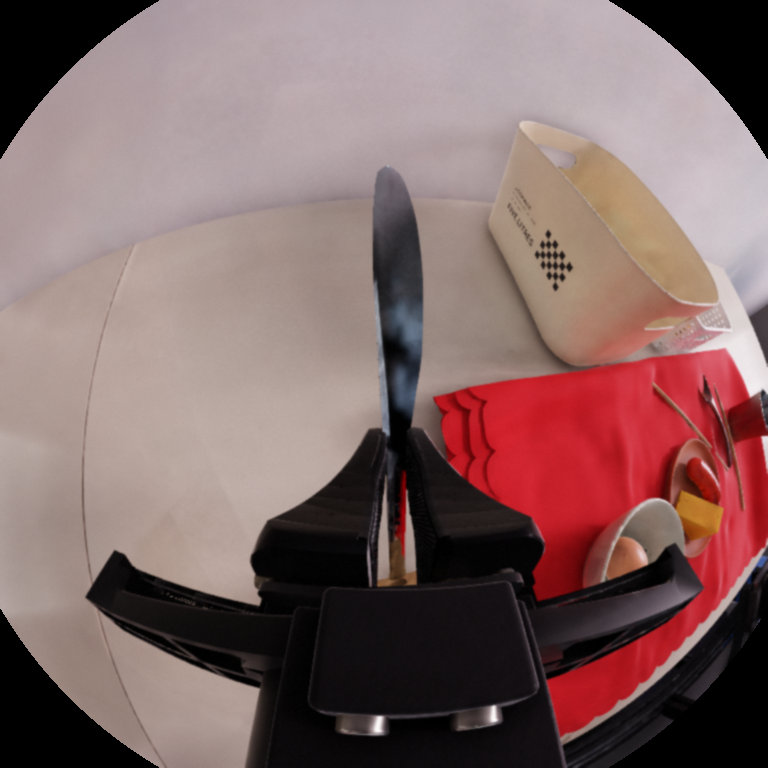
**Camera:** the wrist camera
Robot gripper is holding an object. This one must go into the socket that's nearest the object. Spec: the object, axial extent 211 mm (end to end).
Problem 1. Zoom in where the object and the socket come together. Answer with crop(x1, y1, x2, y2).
crop(340, 530, 440, 630)
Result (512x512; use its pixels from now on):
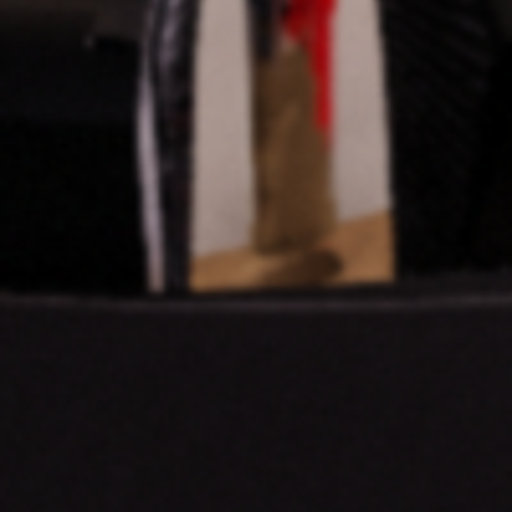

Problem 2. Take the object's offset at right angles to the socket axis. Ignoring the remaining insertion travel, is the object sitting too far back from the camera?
Yes.

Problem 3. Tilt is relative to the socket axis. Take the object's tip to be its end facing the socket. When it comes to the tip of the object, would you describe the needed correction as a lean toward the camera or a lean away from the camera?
Toward

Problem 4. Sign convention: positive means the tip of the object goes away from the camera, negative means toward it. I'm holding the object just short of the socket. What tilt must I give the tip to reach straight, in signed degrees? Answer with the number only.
-19

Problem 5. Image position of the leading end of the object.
(293, 242)

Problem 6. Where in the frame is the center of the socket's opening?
(287, 272)

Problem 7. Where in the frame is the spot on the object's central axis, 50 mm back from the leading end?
(292, 23)

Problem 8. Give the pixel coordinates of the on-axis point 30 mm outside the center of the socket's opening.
(284, 97)

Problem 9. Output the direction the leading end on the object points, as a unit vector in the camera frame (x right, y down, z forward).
[0.03, 0.90, 0.44]

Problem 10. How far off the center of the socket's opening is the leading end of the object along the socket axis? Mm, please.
3.9 mm

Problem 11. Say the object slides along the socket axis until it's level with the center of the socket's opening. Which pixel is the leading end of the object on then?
(293, 263)

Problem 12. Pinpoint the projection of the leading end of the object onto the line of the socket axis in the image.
(287, 251)
